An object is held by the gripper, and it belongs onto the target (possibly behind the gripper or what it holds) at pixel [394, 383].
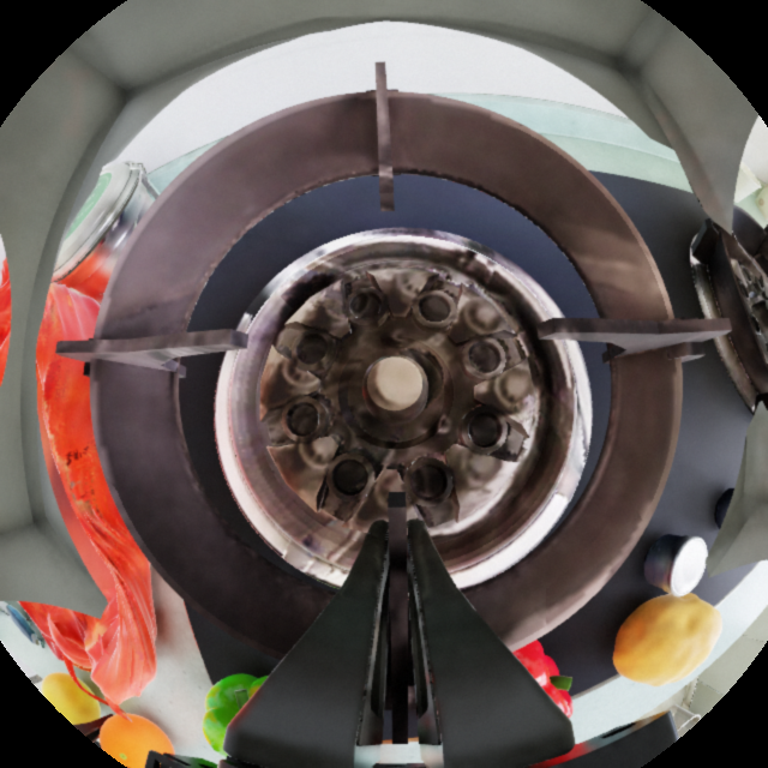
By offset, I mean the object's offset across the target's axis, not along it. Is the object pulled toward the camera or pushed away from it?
pushed
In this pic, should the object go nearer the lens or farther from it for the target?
Nearer
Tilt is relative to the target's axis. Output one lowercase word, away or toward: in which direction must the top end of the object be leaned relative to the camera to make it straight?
away
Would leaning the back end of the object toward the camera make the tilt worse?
Yes
